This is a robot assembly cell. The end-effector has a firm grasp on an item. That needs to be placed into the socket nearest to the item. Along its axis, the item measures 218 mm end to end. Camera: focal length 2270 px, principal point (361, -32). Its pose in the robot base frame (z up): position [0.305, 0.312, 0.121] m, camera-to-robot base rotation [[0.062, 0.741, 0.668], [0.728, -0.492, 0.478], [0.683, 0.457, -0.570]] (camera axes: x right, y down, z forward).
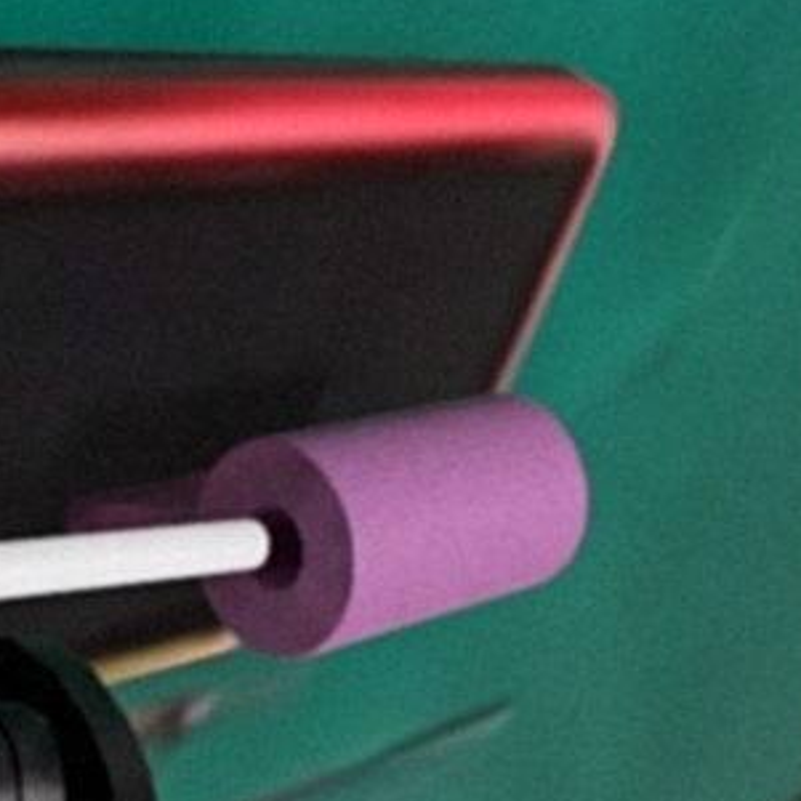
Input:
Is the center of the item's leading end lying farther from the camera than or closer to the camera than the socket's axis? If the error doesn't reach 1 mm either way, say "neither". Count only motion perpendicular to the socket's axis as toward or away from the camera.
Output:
neither
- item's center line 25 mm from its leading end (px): (75, 562)

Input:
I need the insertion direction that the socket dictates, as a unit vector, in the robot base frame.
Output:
[0.58, 0.81, 0.00]
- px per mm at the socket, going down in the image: 10.1
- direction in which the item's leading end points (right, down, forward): [0.63, 0.12, 0.77]
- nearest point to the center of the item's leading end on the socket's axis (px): (258, 552)
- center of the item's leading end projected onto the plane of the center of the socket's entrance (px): (268, 539)
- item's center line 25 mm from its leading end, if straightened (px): (75, 587)

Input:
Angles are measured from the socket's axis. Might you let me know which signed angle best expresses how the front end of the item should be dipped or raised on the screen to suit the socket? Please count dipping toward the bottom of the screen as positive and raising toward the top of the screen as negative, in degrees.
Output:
-5°

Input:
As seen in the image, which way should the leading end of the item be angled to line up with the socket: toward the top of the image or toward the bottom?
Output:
top

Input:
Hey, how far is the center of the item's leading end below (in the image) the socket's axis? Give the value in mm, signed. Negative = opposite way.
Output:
-1

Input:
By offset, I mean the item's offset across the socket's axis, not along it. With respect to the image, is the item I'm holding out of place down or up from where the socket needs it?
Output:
up
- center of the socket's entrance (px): (272, 548)
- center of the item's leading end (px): (254, 543)
